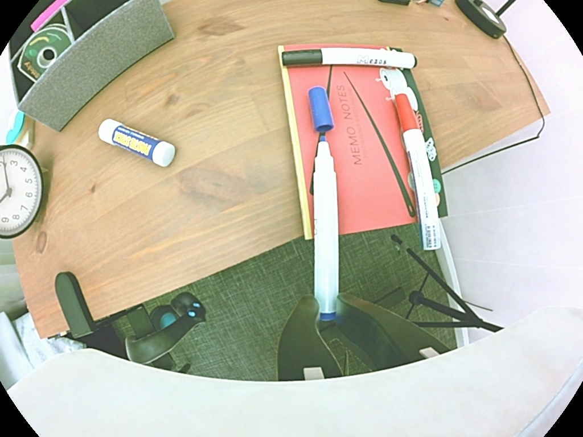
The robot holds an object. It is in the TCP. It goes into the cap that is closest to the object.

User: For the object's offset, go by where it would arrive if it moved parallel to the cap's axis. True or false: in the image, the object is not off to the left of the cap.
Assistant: False
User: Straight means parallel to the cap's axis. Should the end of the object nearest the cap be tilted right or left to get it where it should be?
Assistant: left
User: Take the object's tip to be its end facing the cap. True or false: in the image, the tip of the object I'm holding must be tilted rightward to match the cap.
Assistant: False
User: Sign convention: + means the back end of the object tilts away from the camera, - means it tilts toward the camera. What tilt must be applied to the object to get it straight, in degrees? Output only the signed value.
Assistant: +7
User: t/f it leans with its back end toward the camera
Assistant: true
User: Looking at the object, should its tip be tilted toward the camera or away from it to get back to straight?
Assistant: toward
